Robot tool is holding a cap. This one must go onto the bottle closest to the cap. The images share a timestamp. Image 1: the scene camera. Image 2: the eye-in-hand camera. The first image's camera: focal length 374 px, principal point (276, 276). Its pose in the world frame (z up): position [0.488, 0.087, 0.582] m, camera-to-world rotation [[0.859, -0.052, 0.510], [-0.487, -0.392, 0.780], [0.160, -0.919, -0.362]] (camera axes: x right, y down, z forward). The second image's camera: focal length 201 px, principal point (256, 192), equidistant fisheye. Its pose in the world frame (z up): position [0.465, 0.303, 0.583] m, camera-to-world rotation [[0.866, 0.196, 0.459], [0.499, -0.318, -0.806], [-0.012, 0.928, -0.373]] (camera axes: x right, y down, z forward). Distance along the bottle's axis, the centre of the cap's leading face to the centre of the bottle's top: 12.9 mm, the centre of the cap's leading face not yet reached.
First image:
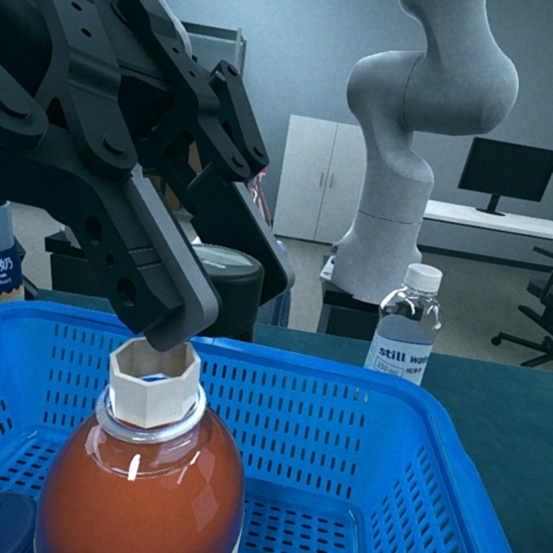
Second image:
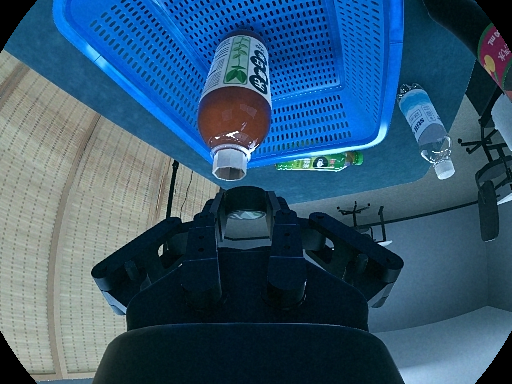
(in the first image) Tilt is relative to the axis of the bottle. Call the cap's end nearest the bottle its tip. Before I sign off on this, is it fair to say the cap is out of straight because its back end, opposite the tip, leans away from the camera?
Yes
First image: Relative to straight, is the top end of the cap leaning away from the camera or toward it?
It leans 2.4 degrees away from the camera.
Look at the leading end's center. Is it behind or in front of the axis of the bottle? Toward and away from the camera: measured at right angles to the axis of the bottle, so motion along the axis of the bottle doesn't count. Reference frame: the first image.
behind
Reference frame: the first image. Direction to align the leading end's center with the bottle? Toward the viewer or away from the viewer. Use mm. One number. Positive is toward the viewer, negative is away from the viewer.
+4.7
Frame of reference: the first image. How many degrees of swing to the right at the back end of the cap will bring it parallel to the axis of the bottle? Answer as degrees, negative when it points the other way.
-3.0
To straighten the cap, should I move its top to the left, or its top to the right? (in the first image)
Top to the left
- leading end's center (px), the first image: (204, 312)
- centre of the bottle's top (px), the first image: (156, 357)
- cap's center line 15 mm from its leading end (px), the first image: (212, 264)
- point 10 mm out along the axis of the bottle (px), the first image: (158, 327)
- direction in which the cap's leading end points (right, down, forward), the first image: [-0.20, 0.93, 0.31]
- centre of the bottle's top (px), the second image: (229, 174)
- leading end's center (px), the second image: (245, 193)
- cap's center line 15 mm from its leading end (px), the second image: (245, 213)
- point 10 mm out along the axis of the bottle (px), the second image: (228, 186)
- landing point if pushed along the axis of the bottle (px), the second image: (245, 177)
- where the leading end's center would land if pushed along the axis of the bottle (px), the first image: (201, 349)
